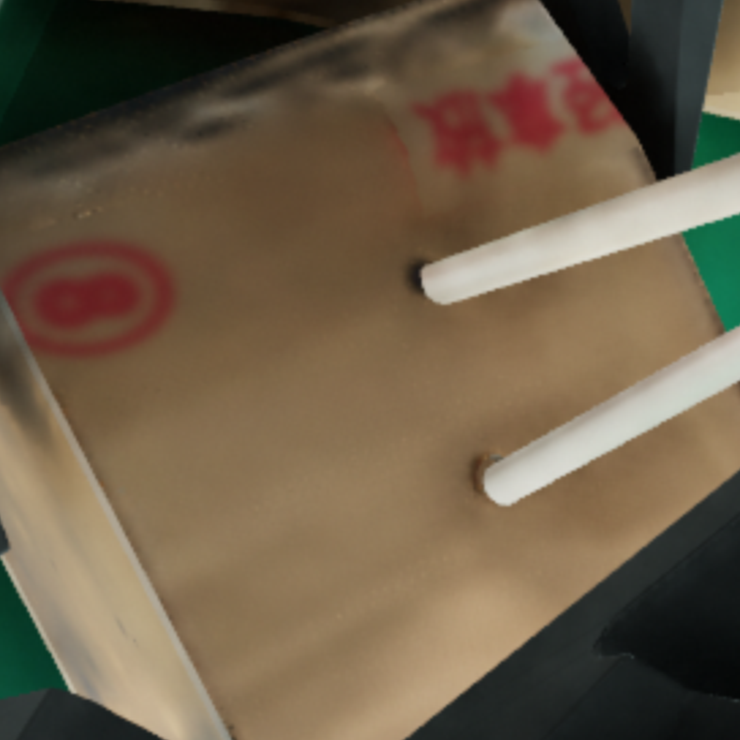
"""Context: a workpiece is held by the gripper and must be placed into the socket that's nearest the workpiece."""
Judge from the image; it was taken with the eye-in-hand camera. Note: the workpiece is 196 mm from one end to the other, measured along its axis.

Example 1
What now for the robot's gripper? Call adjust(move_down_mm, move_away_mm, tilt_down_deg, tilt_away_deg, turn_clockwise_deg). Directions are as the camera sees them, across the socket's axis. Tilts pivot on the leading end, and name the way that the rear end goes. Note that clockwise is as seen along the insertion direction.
adjust(-1.2, 1.6, 15, -15, 0)
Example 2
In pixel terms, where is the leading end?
(498, 486)
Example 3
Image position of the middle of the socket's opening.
(496, 475)
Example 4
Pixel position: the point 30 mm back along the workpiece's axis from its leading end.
(673, 389)
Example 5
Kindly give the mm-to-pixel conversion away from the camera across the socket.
8.5
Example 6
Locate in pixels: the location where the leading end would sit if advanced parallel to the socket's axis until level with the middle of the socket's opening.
(482, 487)
